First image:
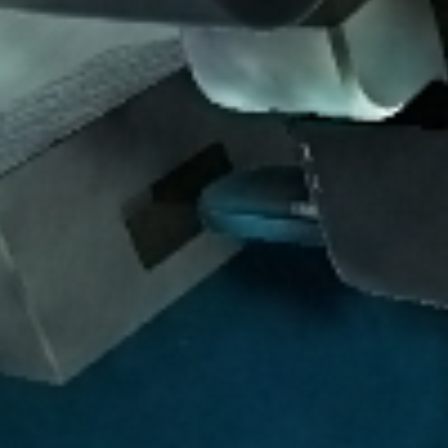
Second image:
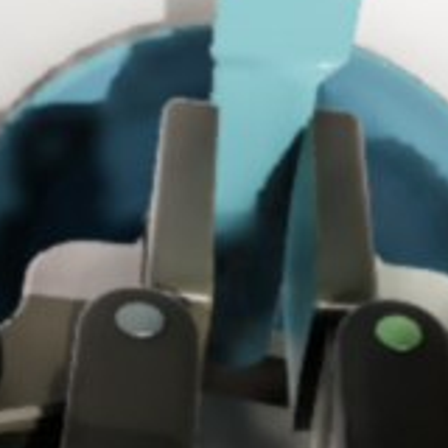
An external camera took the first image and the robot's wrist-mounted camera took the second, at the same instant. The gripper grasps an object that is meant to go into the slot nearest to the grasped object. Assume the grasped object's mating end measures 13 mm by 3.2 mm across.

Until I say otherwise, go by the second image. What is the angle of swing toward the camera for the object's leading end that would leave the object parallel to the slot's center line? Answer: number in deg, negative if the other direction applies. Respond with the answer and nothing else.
-6
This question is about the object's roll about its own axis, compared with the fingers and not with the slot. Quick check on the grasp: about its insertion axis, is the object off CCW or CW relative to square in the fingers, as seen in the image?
CW
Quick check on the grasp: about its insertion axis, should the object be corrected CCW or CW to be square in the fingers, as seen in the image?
CCW
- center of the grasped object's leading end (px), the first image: (212, 195)
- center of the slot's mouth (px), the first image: (184, 203)
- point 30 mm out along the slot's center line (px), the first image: (380, 202)
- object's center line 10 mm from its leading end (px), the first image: (276, 200)
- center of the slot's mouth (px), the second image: (236, 373)
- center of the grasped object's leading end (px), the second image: (223, 360)
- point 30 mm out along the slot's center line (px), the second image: (259, 246)
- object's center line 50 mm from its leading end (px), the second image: (263, 94)
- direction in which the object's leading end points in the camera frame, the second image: [-0.11, 0.82, 0.55]
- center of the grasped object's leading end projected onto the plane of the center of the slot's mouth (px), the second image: (221, 371)
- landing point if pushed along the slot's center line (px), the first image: (195, 195)
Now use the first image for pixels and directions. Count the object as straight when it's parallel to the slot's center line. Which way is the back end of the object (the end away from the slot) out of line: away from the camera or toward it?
Away from the camera
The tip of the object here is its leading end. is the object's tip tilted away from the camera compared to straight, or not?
no
